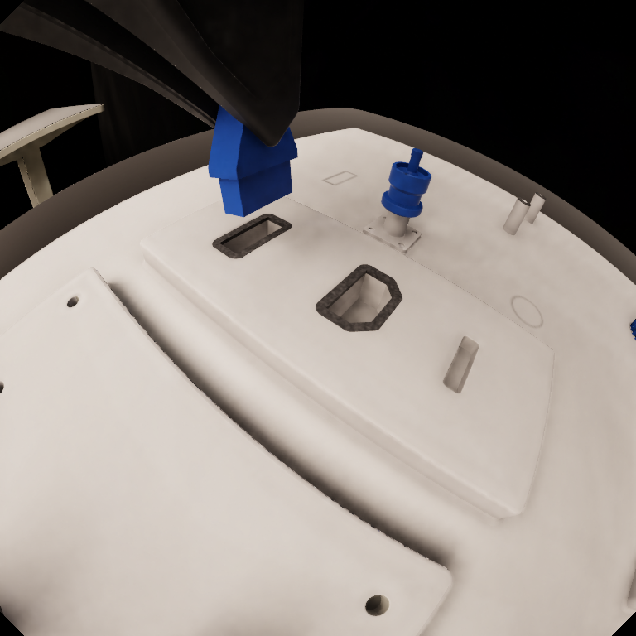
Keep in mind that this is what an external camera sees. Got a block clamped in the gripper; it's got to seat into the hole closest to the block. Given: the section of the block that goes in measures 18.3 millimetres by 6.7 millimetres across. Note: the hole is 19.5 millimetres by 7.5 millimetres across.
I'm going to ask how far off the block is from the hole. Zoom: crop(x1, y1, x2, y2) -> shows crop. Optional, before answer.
crop(170, 70, 380, 280)
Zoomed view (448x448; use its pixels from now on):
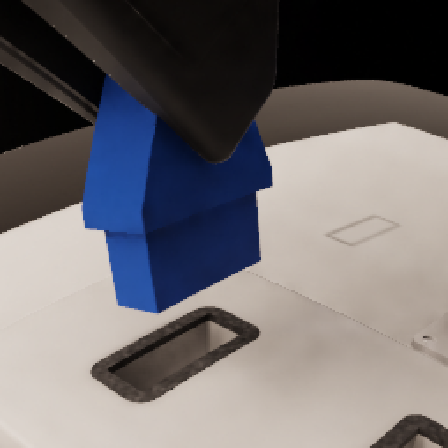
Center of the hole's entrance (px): [178, 349]
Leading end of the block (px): [192, 280]
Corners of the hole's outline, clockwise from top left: [104, 369], [209, 312], [246, 331], [142, 392]
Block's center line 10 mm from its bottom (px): [182, 200]
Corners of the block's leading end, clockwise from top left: [117, 305], [221, 254], [261, 260], [157, 314]
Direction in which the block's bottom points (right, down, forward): [0.03, 0.73, 0.68]
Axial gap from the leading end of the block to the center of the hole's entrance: 12.5 mm
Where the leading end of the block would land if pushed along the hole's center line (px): [192, 365]
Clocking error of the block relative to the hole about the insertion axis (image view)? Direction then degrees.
CCW 4 deg
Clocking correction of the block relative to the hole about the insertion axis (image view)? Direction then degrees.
CW 4 deg
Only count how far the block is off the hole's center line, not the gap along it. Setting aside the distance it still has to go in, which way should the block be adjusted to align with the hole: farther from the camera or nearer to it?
Farther
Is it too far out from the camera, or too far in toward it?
Too far in toward the camera, 3.9 mm.
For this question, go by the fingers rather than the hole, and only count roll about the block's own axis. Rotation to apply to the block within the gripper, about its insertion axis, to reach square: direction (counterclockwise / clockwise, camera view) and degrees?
clockwise, 7°
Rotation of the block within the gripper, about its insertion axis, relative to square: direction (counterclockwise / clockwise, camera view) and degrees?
counterclockwise, 7°
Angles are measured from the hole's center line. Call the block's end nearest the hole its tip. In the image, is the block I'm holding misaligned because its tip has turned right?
Yes
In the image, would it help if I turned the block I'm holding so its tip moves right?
No
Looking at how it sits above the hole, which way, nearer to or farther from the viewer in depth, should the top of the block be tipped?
Toward the viewer
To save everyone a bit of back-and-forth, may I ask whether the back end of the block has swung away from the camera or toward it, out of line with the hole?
Away
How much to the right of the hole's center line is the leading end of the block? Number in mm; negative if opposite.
1.9
